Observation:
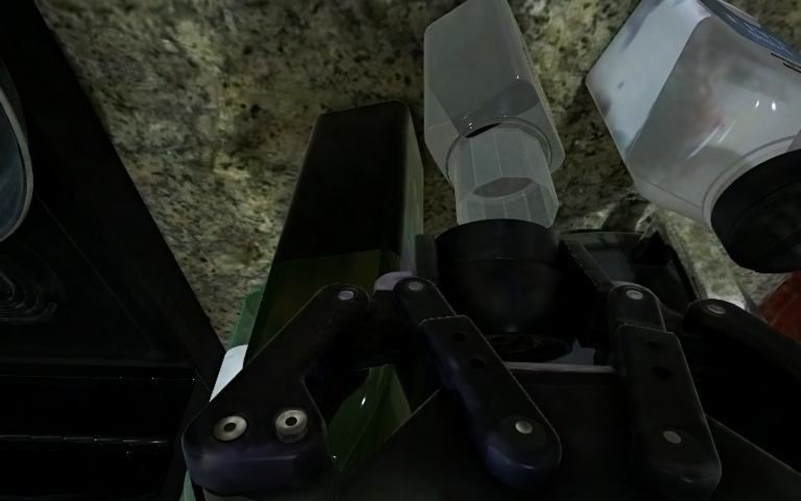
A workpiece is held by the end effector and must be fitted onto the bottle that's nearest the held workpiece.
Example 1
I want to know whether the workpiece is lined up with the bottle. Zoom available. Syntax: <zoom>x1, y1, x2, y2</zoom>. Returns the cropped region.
<zoom>350, 70, 670, 390</zoom>
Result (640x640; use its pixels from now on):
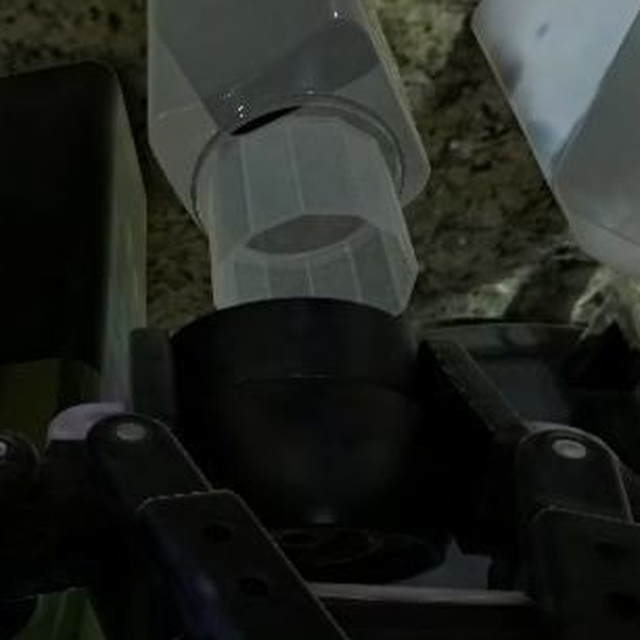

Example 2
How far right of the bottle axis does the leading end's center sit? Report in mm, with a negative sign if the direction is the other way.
-7.7

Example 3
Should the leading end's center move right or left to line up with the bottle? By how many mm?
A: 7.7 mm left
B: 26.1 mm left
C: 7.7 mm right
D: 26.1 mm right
C

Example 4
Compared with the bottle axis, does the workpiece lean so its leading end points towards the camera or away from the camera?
Towards

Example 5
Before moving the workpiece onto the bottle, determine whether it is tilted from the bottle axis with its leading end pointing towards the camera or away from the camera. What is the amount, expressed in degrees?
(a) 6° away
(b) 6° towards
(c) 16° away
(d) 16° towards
d

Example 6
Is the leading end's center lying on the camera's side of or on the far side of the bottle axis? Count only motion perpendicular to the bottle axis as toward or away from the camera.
Camera's side

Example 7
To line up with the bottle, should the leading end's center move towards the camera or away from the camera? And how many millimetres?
4.2 mm away

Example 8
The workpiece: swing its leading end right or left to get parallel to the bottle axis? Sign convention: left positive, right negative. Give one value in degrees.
4

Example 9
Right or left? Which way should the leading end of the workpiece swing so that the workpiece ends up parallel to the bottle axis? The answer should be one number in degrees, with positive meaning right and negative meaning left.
-4
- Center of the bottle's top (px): [314, 287]
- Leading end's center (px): [284, 358]
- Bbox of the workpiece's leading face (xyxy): [159, 295, 415, 407]
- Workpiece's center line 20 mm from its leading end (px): [291, 458]
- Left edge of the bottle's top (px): [214, 303]
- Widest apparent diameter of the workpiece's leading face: 257 px
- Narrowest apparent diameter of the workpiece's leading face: 110 px
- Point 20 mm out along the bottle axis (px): [326, 358]
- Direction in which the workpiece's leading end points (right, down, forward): [0.02, -0.90, 0.44]
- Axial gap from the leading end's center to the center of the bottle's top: 22.2 mm
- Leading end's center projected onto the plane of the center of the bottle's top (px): [273, 278]
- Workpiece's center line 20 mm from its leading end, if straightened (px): [296, 442]
